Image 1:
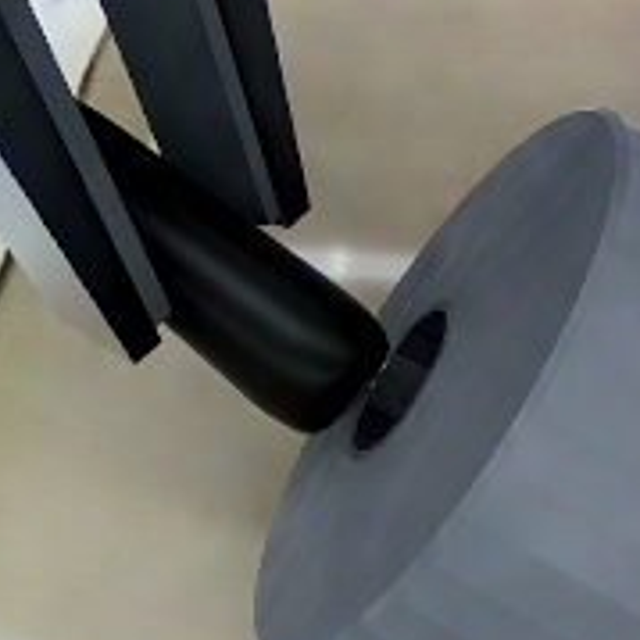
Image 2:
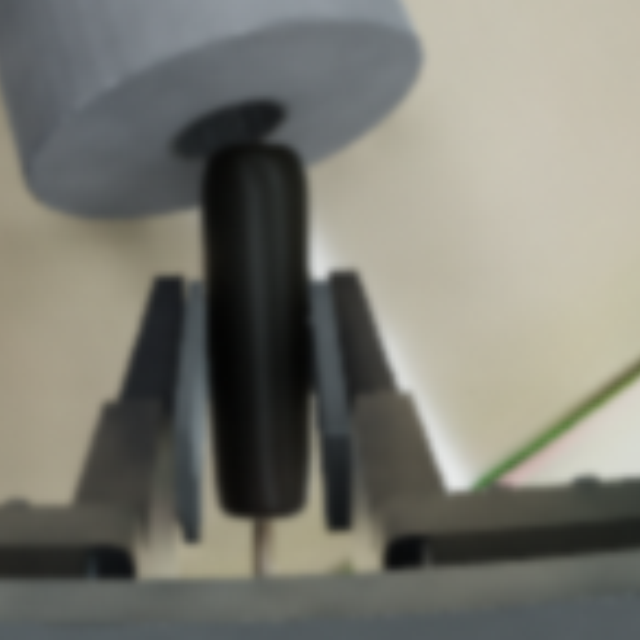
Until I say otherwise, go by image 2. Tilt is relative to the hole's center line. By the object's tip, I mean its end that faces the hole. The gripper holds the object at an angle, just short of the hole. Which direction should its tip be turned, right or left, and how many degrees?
Left, 18 degrees
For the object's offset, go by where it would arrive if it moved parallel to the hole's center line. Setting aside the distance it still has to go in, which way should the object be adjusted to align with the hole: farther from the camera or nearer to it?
Nearer
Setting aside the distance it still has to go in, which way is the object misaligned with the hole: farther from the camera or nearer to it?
Farther
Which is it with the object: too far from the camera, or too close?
Too far from the camera, 2.5 mm.
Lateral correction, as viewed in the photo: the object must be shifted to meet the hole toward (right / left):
Left
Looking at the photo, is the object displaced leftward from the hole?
No
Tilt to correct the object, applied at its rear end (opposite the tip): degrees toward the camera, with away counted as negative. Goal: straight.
12°
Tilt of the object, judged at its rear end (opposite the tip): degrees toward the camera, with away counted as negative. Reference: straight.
-12°
